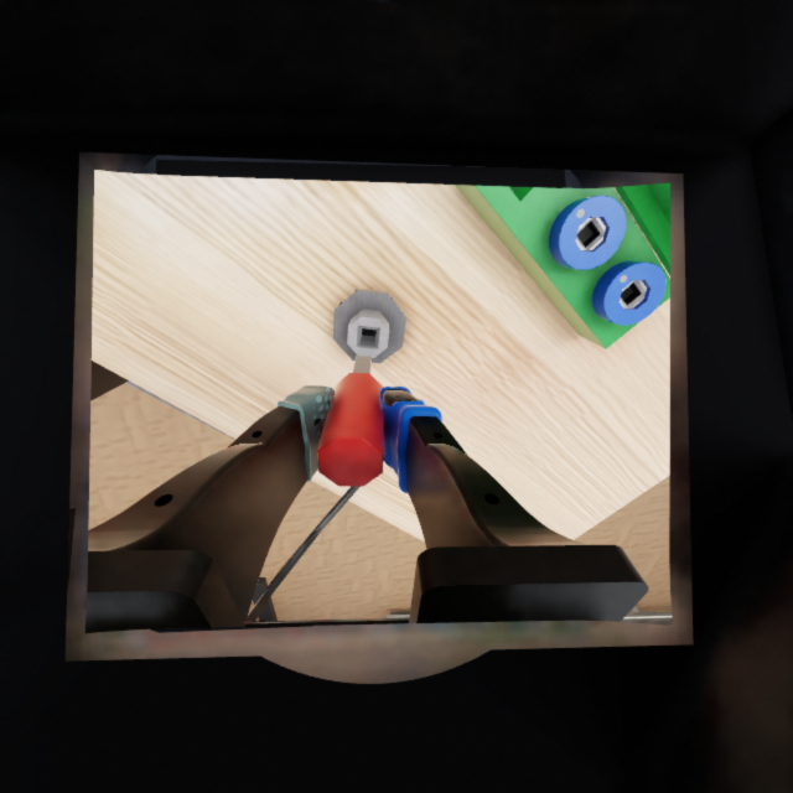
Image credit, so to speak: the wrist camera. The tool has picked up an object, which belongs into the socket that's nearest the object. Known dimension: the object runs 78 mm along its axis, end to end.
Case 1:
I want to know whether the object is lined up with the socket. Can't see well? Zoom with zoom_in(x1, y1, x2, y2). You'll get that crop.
zoom_in(300, 280, 430, 410)
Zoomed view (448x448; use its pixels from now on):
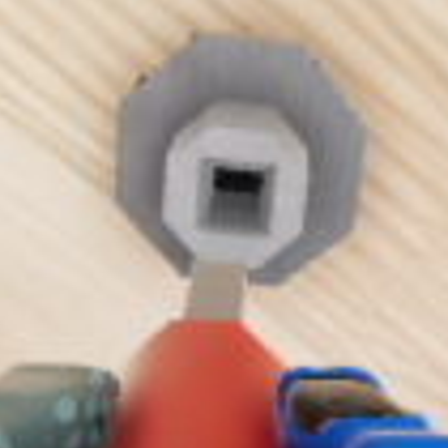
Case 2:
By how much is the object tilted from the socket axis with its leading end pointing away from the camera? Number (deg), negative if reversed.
-1
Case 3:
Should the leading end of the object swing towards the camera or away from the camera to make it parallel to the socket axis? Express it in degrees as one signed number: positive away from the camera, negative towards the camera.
1
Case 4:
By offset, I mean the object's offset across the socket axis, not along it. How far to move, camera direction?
3.3 mm toward the camera.
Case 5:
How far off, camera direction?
3.3 mm too far from the camera.
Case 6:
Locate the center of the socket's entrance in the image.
[234, 198]
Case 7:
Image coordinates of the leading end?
[220, 281]
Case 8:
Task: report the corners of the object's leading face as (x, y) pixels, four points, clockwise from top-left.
[195, 257], [244, 258], [244, 304], [196, 303]
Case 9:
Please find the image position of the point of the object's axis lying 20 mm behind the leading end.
[212, 339]
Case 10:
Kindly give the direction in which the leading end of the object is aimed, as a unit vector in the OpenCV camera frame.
[-0.04, -0.48, 0.88]
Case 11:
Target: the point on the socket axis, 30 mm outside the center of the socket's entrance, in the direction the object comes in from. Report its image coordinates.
[225, 258]
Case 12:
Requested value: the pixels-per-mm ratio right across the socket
5.9
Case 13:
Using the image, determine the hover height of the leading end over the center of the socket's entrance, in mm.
31.0
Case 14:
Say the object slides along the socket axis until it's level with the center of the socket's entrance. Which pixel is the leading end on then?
[230, 216]
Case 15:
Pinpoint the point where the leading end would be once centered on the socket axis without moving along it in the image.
[225, 260]
